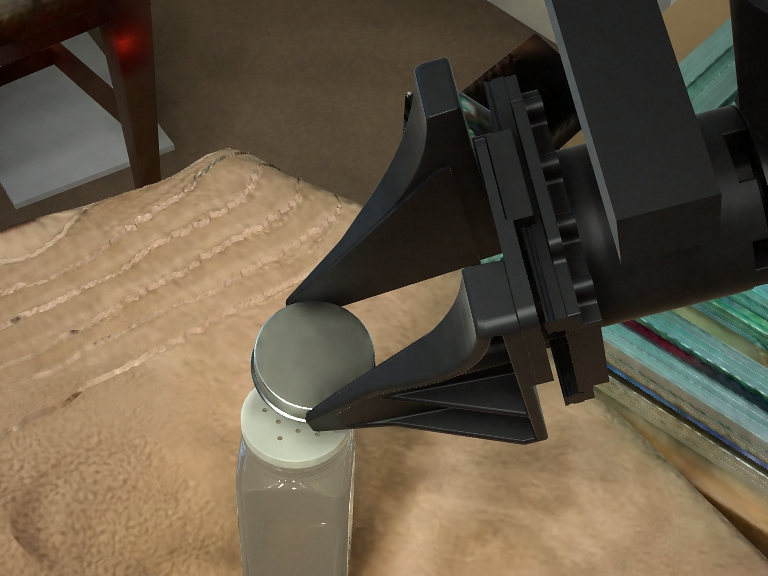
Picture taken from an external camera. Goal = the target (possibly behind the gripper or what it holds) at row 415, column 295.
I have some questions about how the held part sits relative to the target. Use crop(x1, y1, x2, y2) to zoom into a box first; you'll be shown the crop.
crop(120, 250, 420, 550)
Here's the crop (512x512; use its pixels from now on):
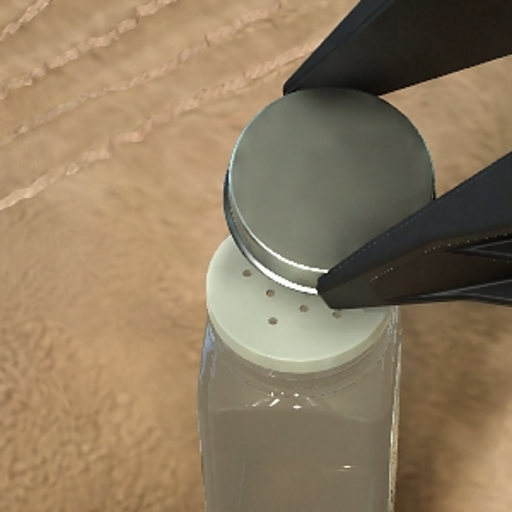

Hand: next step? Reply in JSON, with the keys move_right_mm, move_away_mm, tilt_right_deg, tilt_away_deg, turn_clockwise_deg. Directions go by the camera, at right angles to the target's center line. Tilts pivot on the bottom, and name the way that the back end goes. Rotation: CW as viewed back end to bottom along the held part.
{"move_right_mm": -6.5, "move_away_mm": -14.4, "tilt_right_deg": -3, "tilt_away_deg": 13, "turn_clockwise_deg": 0}
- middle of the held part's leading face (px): (329, 198)
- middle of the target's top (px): (299, 281)
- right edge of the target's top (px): (395, 279)
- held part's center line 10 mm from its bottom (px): (332, 178)
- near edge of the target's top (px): (301, 362)
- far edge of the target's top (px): (298, 205)
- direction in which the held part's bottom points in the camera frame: [-0.09, 0.45, 0.89]
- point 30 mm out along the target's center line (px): (297, 193)
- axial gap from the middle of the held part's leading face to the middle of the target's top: 8.9 mm
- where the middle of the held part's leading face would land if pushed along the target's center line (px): (330, 224)
